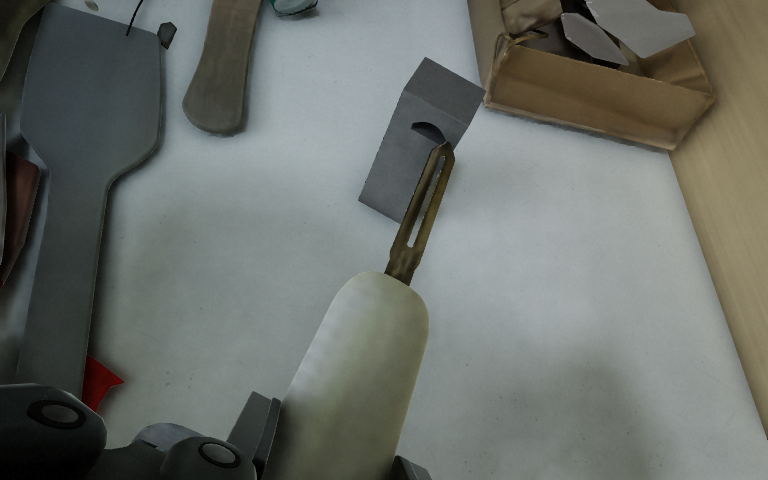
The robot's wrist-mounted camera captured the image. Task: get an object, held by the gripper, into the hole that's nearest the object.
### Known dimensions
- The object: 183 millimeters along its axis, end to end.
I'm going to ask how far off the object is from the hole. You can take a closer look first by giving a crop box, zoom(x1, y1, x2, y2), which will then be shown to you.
zoom(370, 90, 530, 250)
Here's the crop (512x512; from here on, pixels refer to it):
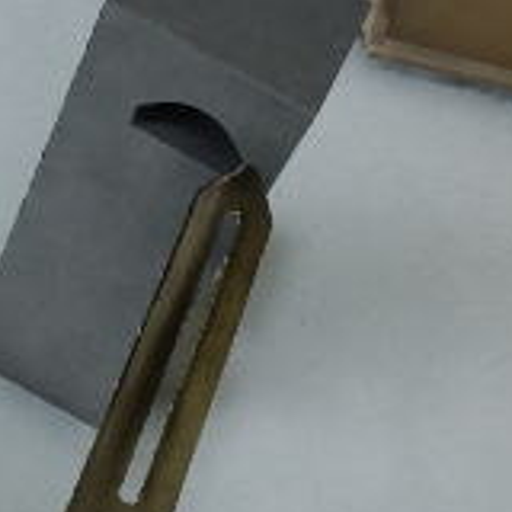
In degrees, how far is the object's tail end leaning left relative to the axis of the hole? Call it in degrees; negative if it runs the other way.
-4
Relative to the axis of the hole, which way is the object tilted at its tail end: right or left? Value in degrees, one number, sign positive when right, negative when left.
+4
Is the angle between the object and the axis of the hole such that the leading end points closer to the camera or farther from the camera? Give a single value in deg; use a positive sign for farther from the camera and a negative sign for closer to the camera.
+4
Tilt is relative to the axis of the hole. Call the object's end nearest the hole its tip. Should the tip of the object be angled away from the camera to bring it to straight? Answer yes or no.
no
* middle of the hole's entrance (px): (191, 132)
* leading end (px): (252, 166)
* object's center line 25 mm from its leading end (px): (196, 307)
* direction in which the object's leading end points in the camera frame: [0.33, -0.74, 0.59]
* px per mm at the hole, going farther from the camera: 6.3
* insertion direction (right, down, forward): [0.41, -0.74, 0.53]
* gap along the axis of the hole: 1.1 mm
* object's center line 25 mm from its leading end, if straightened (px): (176, 310)
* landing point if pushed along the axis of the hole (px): (255, 160)
